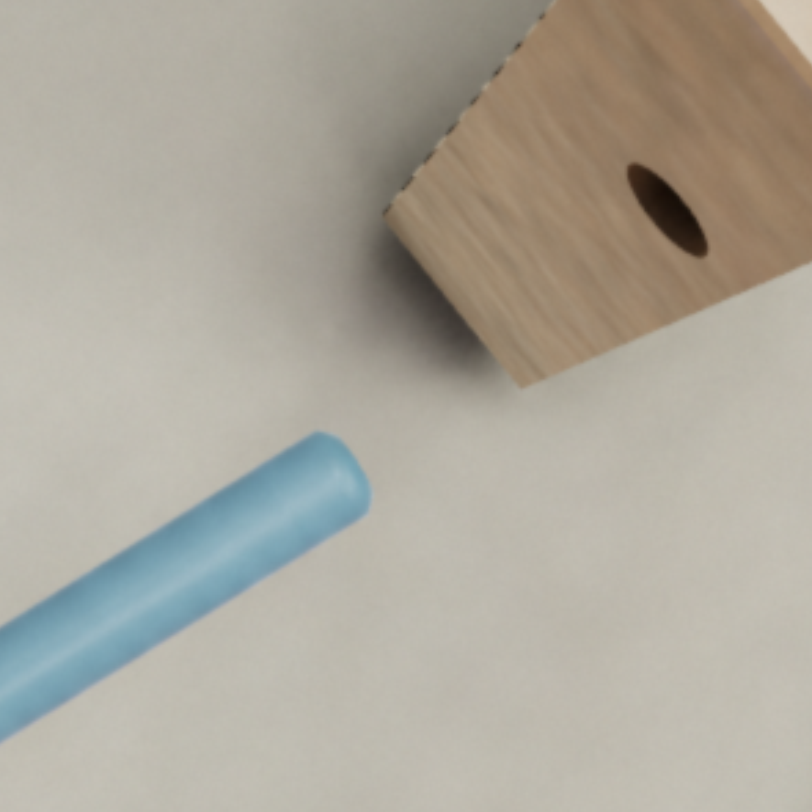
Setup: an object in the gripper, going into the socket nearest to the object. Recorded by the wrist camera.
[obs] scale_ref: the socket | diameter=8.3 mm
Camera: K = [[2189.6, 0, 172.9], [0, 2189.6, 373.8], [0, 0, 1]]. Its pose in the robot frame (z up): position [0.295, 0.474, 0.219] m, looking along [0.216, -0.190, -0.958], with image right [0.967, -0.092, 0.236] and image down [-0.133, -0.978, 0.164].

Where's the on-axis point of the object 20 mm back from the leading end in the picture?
(94, 626)
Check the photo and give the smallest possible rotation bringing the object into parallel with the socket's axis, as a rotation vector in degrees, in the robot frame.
[-1, 2, 6]
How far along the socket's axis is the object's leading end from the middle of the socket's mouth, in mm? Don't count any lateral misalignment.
29.3 mm
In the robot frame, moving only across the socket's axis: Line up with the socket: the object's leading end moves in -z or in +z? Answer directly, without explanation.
-z
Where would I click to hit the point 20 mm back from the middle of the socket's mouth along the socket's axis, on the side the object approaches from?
(446, 387)
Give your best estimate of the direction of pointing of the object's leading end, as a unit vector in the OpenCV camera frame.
[0.85, -0.52, 0.09]
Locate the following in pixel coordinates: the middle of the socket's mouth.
(667, 210)
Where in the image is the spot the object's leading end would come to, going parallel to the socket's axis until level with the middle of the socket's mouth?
(693, 193)
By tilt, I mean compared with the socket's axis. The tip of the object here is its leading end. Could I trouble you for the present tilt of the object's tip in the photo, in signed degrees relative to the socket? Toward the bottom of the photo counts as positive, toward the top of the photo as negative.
+7°
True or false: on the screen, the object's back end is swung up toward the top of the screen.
True
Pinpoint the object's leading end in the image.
(353, 464)
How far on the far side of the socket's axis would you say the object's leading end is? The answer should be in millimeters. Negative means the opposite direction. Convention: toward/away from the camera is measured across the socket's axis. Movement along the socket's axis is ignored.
-6.8
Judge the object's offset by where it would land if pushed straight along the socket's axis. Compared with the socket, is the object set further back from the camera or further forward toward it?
Further forward
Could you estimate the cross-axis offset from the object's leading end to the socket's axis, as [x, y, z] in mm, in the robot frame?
[1.2, -1.9, -6.5]
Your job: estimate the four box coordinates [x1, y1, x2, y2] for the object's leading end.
[326, 422, 381, 507]
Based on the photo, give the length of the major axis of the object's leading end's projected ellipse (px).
100 px
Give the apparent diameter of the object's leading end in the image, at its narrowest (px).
14 px
